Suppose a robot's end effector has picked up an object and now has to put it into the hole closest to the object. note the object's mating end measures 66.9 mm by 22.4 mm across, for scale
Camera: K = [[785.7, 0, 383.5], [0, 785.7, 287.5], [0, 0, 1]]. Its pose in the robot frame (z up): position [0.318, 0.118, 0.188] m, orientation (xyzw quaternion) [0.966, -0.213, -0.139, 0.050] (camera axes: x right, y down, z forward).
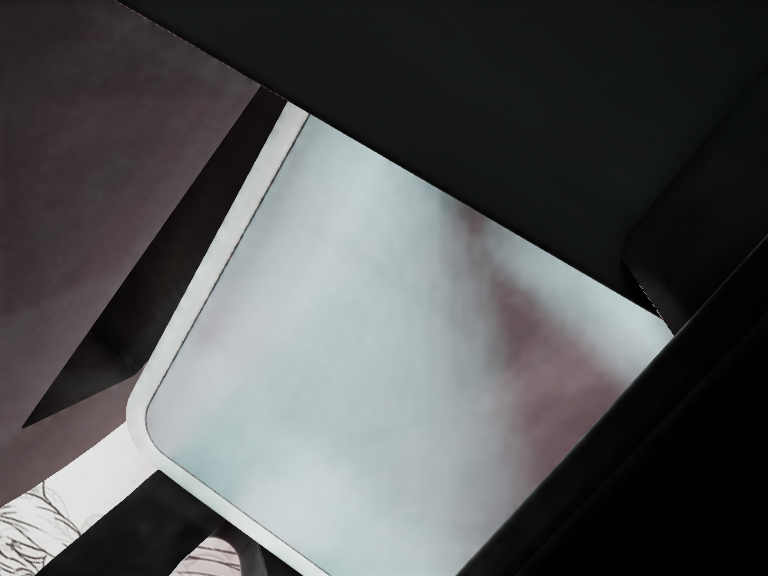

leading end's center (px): (249, 221)
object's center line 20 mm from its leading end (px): (373, 308)
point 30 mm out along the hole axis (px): (400, 356)
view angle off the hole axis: 72.6°
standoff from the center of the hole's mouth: 3.4 mm
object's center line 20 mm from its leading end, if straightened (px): (363, 321)
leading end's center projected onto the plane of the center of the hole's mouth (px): (230, 205)
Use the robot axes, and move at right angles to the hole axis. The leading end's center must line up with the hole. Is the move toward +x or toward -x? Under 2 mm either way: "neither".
neither
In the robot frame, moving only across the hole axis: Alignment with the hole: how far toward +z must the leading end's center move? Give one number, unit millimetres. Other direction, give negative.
1.6
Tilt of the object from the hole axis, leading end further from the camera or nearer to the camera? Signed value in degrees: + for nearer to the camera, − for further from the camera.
1.1
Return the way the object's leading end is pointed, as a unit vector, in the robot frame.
[-0.50, 0.86, 0.05]
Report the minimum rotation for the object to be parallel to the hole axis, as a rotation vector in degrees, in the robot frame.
[-3, -1, -5]
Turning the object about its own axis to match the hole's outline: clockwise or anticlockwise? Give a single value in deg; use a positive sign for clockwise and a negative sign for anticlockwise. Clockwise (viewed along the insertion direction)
7.3
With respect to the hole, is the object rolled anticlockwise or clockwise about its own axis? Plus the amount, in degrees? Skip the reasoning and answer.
7.3° anticlockwise
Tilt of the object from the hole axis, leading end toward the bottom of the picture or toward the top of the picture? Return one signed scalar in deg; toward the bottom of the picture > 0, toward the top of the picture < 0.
6.0
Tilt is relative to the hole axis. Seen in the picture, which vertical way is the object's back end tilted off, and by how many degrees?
Up, 6.0°
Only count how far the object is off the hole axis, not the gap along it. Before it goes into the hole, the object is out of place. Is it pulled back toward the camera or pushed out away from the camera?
Pushed out
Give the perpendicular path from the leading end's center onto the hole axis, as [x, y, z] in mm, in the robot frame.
[0.3, 0.1, 1.6]
